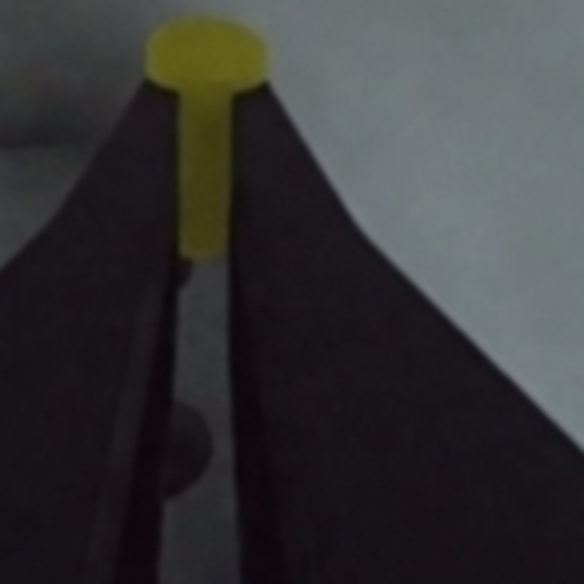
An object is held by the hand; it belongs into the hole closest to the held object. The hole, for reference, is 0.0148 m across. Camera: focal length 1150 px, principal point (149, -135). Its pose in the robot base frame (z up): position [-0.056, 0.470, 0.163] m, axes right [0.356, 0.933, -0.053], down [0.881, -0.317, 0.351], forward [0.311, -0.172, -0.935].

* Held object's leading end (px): (194, 246)
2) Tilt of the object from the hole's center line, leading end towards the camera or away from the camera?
Away
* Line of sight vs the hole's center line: 43 deg
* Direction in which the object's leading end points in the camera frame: [-0.04, 0.92, 0.39]
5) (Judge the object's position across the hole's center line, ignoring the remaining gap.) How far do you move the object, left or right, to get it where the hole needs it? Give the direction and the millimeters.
6.8 mm left
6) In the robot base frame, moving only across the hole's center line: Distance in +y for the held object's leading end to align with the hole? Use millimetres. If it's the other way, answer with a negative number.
-6.7
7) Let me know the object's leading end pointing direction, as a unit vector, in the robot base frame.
[0.92, -0.39, -0.04]
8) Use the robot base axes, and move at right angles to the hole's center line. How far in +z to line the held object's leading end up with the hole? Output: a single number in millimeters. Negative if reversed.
-2.1
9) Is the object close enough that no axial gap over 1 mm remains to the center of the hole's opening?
No
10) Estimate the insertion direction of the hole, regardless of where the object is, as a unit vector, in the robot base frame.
[0.96, -0.28, 0.00]
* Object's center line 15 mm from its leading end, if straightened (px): (184, 121)
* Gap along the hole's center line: 29.2 mm
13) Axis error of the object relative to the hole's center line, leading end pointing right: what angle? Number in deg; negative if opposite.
-6
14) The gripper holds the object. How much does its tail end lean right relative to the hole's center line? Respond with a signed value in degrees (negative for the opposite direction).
+6
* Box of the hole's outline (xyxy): [85, 395, 213, 502]
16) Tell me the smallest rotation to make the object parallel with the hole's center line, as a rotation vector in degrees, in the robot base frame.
[-1, -2, 7]
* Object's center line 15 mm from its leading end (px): (202, 125)
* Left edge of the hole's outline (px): (84, 452)
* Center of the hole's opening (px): (149, 445)
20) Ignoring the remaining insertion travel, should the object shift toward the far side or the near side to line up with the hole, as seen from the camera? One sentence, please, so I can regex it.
It should shift toward the far side.
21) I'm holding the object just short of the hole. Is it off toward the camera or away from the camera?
It's off toward the camera.
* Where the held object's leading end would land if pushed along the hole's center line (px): (210, 460)
